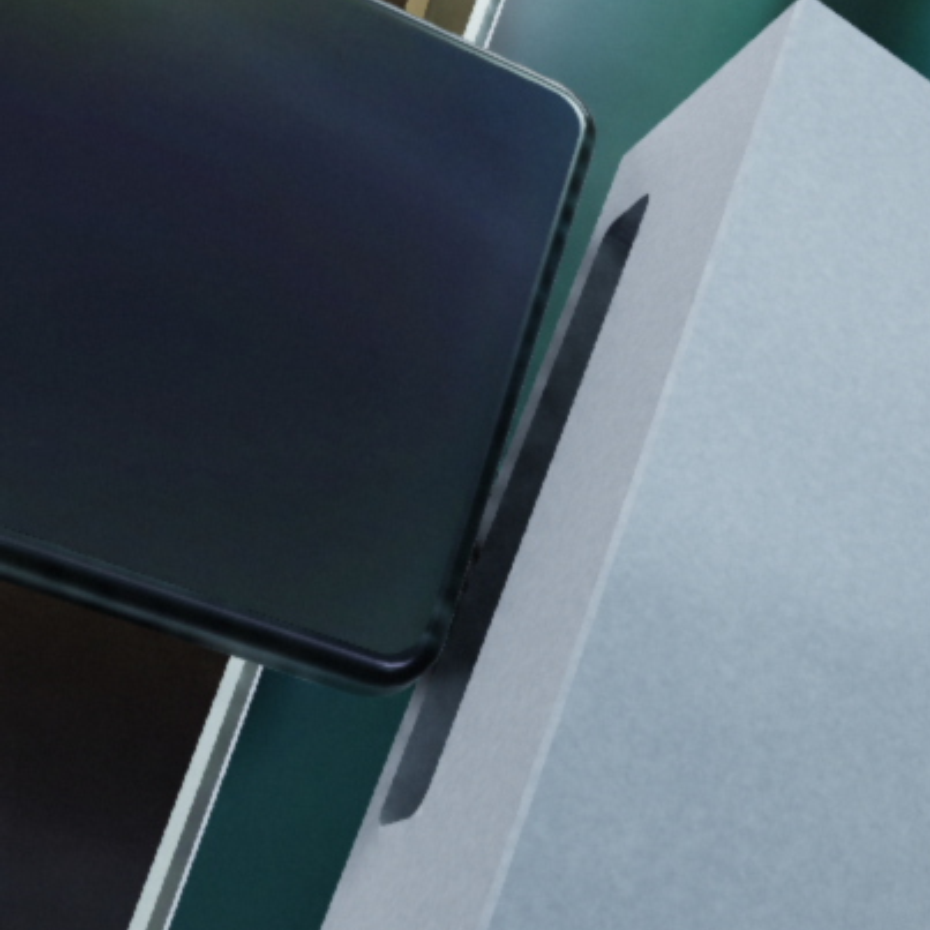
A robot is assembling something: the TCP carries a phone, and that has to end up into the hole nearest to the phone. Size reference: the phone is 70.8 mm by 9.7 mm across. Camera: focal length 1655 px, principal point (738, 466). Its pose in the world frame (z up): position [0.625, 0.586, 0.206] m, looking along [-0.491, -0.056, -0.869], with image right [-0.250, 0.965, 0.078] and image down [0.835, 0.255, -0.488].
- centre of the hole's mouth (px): (525, 483)
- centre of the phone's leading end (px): (516, 389)
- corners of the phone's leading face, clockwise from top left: (608, 115), (438, 678), (413, 698), (580, 155)
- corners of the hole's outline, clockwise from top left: (606, 226), (654, 186), (418, 815), (374, 828)
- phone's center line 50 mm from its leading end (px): (28, 194)
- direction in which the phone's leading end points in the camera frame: [0.88, 0.36, 0.30]
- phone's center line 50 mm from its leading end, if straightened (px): (55, 130)
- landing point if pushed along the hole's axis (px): (544, 404)

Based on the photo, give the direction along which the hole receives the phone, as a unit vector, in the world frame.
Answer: [0.00, 0.87, -0.49]

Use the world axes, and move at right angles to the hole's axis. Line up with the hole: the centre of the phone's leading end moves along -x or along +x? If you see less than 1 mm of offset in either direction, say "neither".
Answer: +x

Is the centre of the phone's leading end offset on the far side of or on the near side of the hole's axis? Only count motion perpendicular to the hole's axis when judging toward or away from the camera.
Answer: far side

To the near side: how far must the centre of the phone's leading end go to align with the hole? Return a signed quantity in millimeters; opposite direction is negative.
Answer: +8.0

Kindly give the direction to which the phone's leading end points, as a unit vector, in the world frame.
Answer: [-0.07, 0.93, -0.37]

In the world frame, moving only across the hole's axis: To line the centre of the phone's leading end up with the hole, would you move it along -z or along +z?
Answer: +z

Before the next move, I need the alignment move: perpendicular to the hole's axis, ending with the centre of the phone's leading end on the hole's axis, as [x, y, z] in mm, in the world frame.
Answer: [10.9, 1.5, 2.7]

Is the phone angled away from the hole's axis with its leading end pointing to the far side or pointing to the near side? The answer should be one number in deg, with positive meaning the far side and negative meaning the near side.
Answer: -5

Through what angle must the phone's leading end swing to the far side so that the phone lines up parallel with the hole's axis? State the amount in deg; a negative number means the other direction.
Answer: +5
